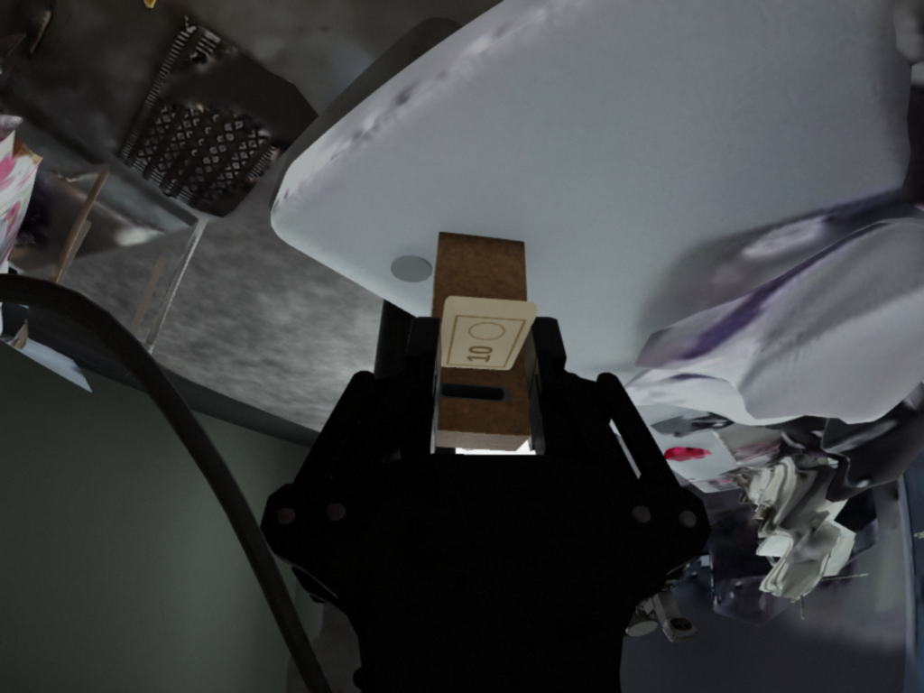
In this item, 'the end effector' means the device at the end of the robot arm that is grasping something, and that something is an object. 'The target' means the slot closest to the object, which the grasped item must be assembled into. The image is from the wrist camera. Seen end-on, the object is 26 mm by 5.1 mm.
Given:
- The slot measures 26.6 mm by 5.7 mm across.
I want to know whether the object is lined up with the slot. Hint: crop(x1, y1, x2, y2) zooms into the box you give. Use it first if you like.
crop(360, 300, 560, 500)
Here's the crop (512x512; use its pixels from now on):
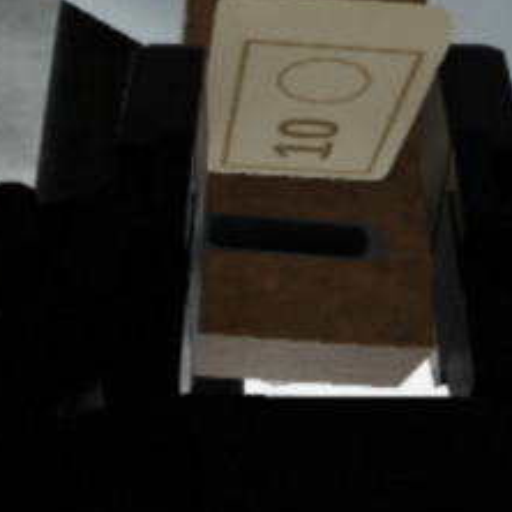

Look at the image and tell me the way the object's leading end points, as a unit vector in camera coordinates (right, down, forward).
[-0.11, 0.46, 0.88]

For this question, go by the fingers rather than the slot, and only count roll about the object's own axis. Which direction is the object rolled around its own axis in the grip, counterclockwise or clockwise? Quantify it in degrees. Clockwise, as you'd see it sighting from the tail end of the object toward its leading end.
1° counterclockwise

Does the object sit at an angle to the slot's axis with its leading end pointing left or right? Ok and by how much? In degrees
1° right

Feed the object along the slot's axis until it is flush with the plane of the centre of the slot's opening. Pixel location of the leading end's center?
(257, 259)

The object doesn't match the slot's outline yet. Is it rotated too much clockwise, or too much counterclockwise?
It's rotated too much counterclockwise.

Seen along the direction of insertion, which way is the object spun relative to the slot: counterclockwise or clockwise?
It's spun counterclockwise.

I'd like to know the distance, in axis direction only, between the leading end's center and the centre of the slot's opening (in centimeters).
3.75

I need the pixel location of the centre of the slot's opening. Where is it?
(288, 236)

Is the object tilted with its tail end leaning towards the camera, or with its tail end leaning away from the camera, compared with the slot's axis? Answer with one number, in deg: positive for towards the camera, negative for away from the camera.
-1

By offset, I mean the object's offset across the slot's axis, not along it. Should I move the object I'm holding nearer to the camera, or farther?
I should move it farther.

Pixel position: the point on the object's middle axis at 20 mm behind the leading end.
(314, 91)

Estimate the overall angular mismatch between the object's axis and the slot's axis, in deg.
1
